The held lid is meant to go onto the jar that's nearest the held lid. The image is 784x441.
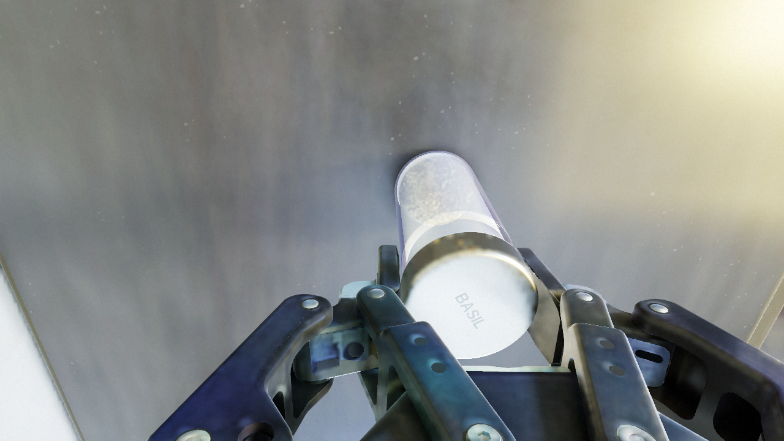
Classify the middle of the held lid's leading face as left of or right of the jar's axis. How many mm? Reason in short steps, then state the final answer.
Leading end at x=463, y=285, jar at x=458, y=264
Gap along the axis ≈ 14.7 mm
Pushed straight on, it lands at x=456, y=262
Its miss has a component of 1.2 px left
Scale that way ≈ 2.62 px/mm
Offset = 1.2 / 2.62 = 0.5 mm
Answer: left, 0.5 mm

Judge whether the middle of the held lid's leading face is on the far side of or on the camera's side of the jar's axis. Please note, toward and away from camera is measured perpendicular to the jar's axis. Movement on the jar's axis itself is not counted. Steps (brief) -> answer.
Leading end at x=463, y=285, jar at x=458, y=264
Gap along the axis ≈ 14.7 mm
Pushed straight on, it lands at x=456, y=262
Its miss has a component of 2.4 px towards the camera
Scale that way ≈ 2.16 px/mm
Offset = 2.4 / 2.16 = 1.1 mm
Answer: camera's side

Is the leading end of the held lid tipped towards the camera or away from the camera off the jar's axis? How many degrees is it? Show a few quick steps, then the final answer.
Leading end at x=463, y=285
10 mm back along its center line: x=468, y=303
If it were straight, that would be at x=468, y=303
The difference has a component of 0.4 px away from the camera
At about 2.37 px/mm, that's 0.4 / 2.37 = 0.2 mm
Its back end leans asin(0.2 / 10) = 1° that way, so its leading end points towards the camera
Answer: towards, 1°
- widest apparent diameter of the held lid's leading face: 127 px
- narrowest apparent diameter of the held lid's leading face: 100 px
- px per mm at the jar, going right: 2.6
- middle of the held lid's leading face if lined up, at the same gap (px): x=465, y=287
